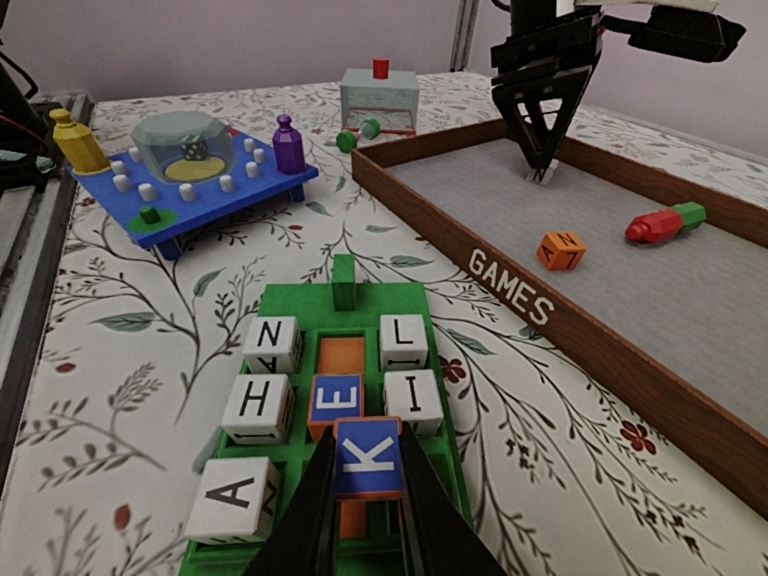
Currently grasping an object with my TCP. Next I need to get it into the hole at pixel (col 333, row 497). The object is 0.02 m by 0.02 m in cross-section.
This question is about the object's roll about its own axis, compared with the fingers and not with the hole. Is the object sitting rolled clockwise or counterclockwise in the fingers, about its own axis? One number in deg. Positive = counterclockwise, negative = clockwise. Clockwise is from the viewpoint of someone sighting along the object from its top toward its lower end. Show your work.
Across its lower end, its midline runs from [337, 465] to [398, 462]
Square in the fingers, that would run from [337, 465] to [398, 462]
So it's rolled about 0°
Answer: 0
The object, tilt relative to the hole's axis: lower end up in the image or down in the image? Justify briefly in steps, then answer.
Lower end at [368, 464]
20 mm back along its center line: [368, 453]
If it were straight, that would be at [368, 443]
The difference has a component of 10.0 px down in the image
At about 3.88 px/mm, that's 10.0 / 3.88 = 2.6 mm
Its top leans asin(2.6 / 20) = 7° that way, so its lower end points up in the image
Answer: up
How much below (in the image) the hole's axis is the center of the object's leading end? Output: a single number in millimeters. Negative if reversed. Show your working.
Lower end at [368, 464], hole at [333, 497]
Gap along the axis ≈ 13.7 mm
Pushed straight in, it lands at [368, 475]
Its miss has a component of 22.4 px up in the image
Scale that way ≈ 3.32 px/mm
Offset = 22.4 / 3.32 = 6.7 mm
Answer: -6.7
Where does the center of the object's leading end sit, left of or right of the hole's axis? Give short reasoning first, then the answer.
Lower end at [368, 464], hole at [333, 497]
Gap along the axis ≈ 13.7 mm
Pushed straight in, it lands at [368, 475]
Its miss has a component of 32.9 px right
Scale that way ≈ 2.85 px/mm
Offset = 32.9 / 2.85 = 11.5 mm
Answer: right
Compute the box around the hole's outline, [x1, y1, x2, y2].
[294, 458, 368, 544]
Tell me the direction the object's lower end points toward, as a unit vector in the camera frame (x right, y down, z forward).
[-0.04, 0.60, 0.80]
